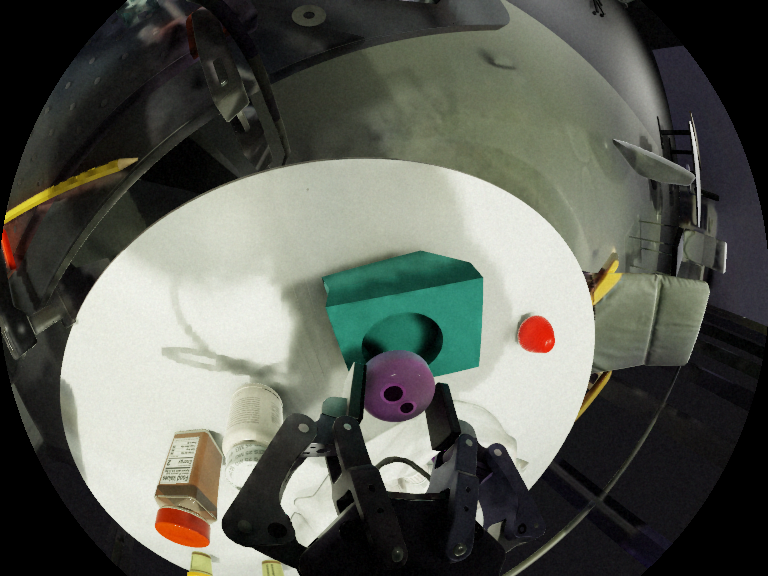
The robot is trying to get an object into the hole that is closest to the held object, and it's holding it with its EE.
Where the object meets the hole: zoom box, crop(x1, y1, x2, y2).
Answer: crop(320, 260, 480, 420)
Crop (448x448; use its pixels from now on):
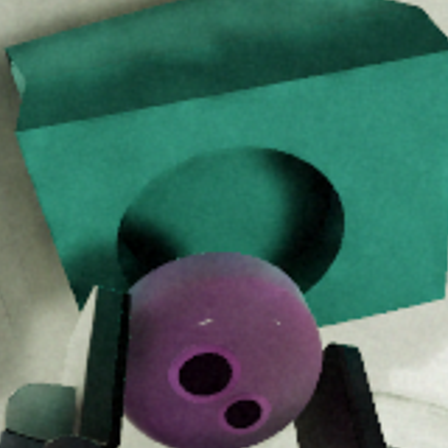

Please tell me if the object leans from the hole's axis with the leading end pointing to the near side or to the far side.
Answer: Far side

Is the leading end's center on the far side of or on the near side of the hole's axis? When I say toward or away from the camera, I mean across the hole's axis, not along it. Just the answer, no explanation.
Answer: Far side

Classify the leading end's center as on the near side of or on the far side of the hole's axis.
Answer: Far side

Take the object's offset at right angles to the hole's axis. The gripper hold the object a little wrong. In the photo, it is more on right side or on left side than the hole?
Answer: Left side
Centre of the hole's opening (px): (231, 242)
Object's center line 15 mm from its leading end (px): (218, 379)
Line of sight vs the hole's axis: 42 degrees
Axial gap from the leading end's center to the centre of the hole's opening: 13.7 mm
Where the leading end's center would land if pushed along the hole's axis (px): (202, 295)
